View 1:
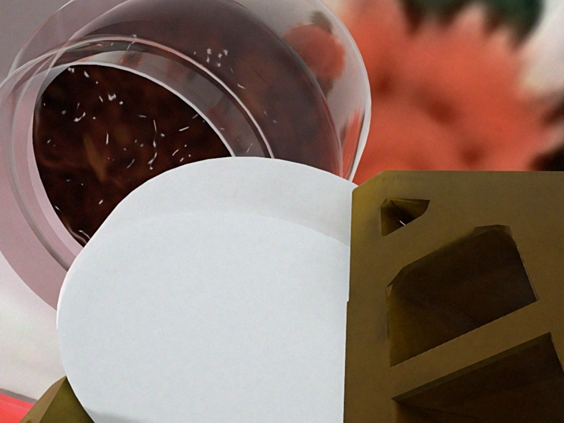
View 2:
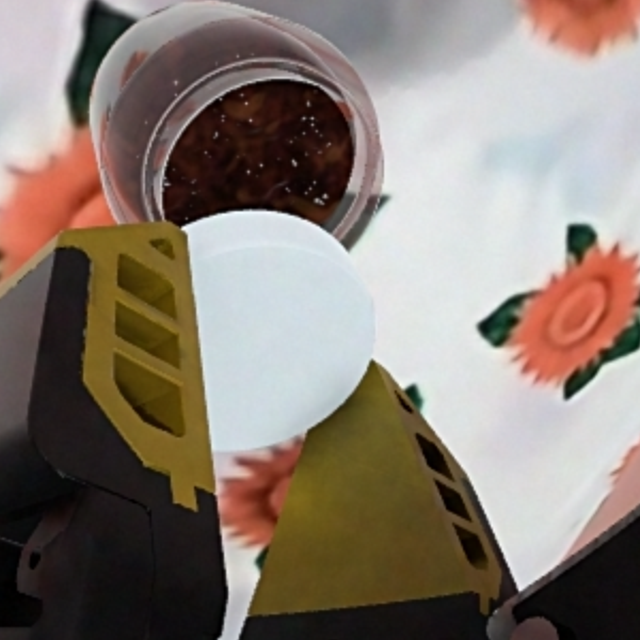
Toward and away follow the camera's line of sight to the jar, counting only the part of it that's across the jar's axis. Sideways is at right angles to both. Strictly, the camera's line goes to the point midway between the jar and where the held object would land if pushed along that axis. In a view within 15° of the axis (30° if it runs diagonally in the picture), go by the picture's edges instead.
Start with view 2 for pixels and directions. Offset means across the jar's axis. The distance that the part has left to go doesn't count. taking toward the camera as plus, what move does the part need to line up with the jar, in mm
+20.4 mm

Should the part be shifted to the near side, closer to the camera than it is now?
Yes

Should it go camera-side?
Yes.

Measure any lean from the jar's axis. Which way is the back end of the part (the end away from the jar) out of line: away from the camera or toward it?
Away from the camera

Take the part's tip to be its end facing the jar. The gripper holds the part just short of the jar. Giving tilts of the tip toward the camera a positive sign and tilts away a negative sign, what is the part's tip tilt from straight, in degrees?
+2°

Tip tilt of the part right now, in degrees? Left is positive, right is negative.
-6°

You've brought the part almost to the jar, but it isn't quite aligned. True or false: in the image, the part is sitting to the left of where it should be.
True
